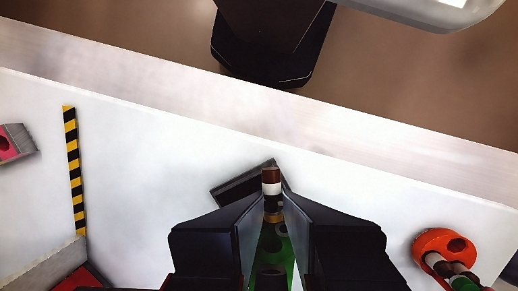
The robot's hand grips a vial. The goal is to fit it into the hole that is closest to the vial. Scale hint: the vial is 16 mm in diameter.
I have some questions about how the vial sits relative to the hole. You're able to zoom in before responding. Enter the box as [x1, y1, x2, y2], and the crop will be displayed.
[190, 130, 330, 270]
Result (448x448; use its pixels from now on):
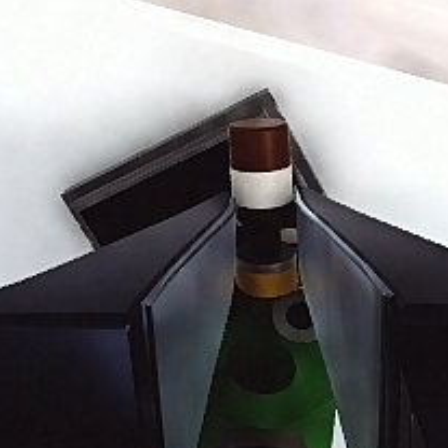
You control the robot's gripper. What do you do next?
Swing the vial's rear end 8° right and 9° towards the camera, pivoting on its leading end. Move the vial 4 mm towards the camera. Then slide it straight in.
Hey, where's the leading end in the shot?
[267, 282]
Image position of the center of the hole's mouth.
[260, 363]
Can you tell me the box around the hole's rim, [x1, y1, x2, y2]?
[225, 337, 296, 393]
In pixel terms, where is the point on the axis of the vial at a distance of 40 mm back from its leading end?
[258, 132]
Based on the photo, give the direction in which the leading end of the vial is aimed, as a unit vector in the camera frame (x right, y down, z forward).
[0.06, 1.00, 0.02]
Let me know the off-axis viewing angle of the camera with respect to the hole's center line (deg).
47°
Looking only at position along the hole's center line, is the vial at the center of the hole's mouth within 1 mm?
No
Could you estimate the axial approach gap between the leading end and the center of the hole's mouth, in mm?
21 mm
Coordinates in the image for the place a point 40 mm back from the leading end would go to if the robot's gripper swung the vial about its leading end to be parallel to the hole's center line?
[278, 139]
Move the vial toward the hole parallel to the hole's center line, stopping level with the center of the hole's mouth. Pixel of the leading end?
[261, 351]
